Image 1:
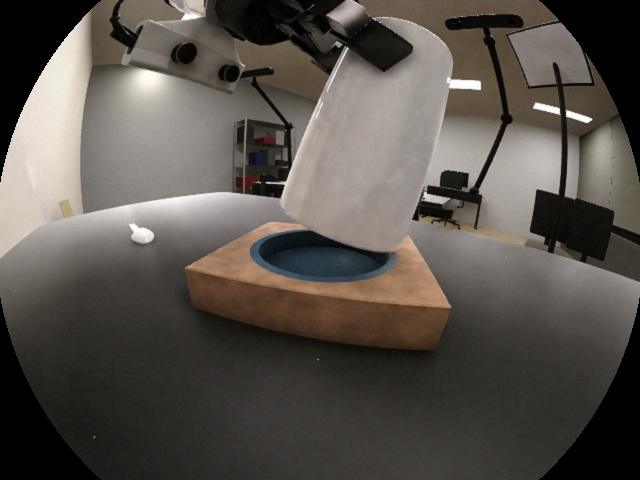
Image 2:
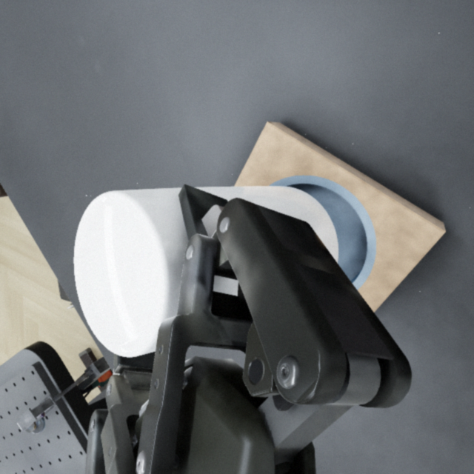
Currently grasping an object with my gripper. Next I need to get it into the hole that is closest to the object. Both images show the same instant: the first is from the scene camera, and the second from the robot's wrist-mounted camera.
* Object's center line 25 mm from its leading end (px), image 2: (259, 251)
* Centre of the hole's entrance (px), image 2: (303, 243)
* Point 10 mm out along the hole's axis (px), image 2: (299, 247)
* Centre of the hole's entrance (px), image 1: (324, 247)
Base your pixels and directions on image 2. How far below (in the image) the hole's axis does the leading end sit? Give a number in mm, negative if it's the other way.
-0.3
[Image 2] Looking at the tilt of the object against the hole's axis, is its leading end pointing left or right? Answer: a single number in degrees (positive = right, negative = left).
14
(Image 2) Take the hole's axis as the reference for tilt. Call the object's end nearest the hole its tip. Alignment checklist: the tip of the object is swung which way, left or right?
right
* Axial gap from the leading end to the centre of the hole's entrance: 18.1 mm
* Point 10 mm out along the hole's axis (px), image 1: (324, 233)
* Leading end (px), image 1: (341, 221)
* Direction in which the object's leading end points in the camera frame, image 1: [-0.32, 0.88, 0.35]
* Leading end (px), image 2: (280, 248)
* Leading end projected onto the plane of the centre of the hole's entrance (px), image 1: (339, 247)
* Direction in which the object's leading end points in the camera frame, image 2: [0.64, -0.06, 0.77]
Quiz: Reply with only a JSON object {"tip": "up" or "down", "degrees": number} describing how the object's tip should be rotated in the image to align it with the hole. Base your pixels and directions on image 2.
{"tip": "up", "degrees": 9}
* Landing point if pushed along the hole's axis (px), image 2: (289, 241)
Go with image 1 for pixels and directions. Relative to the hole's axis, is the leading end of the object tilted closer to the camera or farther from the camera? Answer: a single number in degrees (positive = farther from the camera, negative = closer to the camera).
3
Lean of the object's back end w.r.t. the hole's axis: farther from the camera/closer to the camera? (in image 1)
Closer
